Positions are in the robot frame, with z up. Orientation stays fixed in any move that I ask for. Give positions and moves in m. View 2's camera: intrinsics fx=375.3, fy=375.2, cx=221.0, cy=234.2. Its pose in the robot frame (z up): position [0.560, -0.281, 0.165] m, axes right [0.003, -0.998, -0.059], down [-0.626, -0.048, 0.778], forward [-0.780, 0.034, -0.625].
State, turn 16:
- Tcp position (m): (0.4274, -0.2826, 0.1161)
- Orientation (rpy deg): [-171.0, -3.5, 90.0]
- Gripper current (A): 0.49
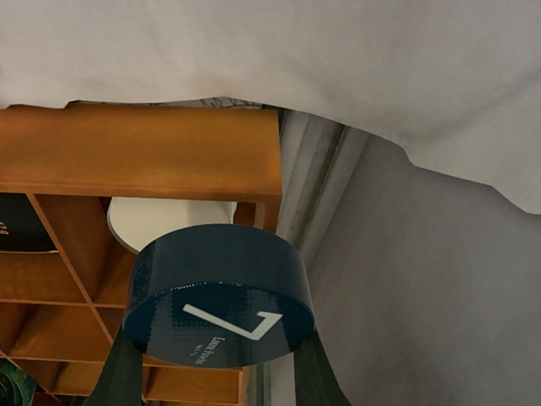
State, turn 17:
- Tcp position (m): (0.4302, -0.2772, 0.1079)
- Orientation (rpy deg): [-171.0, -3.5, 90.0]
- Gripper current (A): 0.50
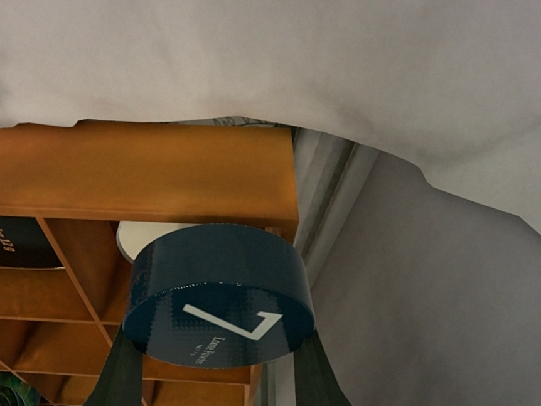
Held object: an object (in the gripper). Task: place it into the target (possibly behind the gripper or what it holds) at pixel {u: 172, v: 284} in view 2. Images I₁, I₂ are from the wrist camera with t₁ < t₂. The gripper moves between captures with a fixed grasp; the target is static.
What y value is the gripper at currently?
-0.2772
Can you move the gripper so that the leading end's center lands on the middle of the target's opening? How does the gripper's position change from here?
(-0.0260, 0.0201, -0.0128)
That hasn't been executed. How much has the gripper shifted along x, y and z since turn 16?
(0.0028, 0.0054, -0.0082)
